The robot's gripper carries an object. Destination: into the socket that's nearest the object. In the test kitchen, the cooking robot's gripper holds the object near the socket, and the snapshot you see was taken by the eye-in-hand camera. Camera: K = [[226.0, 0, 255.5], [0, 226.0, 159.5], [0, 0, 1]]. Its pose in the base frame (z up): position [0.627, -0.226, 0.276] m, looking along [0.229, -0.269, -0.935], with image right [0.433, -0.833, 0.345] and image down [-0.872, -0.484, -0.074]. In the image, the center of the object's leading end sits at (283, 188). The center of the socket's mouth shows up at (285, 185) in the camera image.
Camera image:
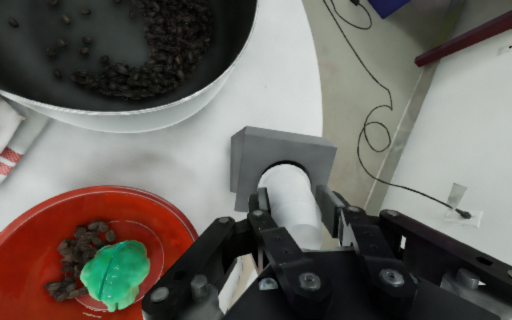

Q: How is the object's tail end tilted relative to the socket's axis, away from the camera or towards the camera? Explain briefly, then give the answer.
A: If it were straight, the object would be seen about 27° from end-on
It's seen about 29° from end-on
Its tail end leans 29 - 27 = 2° away from the camera, so its leading end points towards the camera
=> away

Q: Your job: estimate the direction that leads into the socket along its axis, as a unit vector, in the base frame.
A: [0.49, -0.10, -0.86]

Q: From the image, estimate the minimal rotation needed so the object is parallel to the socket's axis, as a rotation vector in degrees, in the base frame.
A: [-3, 1, -2]

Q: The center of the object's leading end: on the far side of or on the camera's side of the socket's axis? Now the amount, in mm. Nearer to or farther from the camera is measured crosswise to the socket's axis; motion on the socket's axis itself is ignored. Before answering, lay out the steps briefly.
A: Leading end at (283, 188), socket at (285, 185)
Gap along the axis ≈ 2.6 mm
Pushed straight in, it lands at (283, 187)
Its miss has a component of 1.2 px away from the camera
Scale that way ≈ 1.0 px/mm
Offset = 1.2 / 1.0 = 1.2 mm
=> 1.2 mm to the far side

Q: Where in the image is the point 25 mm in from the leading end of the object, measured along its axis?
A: (288, 203)

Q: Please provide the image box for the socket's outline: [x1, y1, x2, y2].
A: [258, 160, 311, 208]

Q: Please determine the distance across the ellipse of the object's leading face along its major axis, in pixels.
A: 52

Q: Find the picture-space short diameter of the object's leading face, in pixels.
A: 46

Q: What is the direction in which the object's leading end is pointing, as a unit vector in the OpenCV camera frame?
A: [-0.04, -0.36, 0.93]

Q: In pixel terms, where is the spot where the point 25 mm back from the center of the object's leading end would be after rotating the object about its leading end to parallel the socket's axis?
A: (287, 202)

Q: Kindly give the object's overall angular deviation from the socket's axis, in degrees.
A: 3
